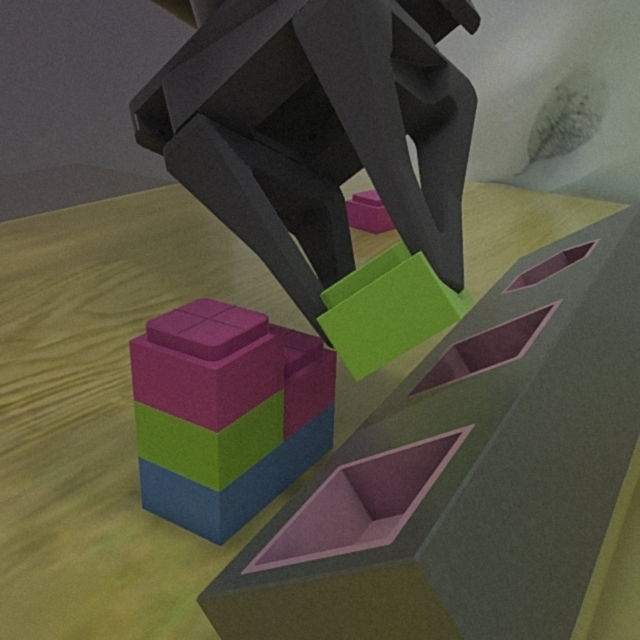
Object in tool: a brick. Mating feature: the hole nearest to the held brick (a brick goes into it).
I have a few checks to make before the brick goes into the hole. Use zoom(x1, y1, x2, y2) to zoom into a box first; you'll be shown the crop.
zoom(250, 200, 620, 570)
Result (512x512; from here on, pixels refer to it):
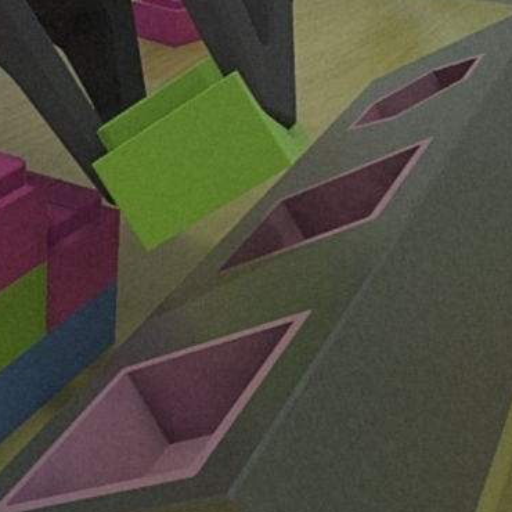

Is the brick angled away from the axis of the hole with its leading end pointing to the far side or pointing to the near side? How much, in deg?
near side, 6°

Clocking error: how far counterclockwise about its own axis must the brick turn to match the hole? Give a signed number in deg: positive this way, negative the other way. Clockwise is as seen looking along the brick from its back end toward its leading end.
-19

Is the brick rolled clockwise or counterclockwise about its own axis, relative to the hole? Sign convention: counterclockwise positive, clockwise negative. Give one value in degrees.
19

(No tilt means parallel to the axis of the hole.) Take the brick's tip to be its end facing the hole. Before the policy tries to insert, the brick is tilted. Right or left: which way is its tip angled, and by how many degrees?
Right, 2 degrees

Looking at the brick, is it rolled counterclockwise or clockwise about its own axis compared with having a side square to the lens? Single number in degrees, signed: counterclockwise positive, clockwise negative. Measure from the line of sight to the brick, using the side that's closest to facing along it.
-15

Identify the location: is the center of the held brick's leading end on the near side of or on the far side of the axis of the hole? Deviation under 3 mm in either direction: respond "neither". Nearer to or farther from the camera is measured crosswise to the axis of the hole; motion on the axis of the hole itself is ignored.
near side

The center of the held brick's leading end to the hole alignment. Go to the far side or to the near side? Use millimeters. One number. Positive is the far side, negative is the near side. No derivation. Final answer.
5.1

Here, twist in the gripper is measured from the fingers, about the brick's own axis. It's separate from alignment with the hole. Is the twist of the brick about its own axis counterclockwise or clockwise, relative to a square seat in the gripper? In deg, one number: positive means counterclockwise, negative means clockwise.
9

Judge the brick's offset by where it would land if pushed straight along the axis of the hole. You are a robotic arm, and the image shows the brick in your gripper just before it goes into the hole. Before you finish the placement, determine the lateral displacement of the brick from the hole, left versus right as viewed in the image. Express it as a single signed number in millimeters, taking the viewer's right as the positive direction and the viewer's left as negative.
-13.3 mm

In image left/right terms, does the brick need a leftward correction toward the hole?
No
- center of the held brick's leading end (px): (232, 193)
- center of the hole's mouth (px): (320, 207)
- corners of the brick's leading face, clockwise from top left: (145, 252), (184, 216), (312, 139), (292, 165)
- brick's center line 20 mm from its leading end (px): (177, 106)
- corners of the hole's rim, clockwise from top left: (281, 200), (422, 143), (369, 216), (215, 273)
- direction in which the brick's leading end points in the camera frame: [0.53, 0.85, -0.03]
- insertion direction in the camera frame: [0.51, 0.86, 0.08]
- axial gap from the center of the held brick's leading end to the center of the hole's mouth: 12.0 mm
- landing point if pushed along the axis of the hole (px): (263, 245)
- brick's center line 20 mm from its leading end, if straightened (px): (181, 105)
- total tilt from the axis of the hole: 7°
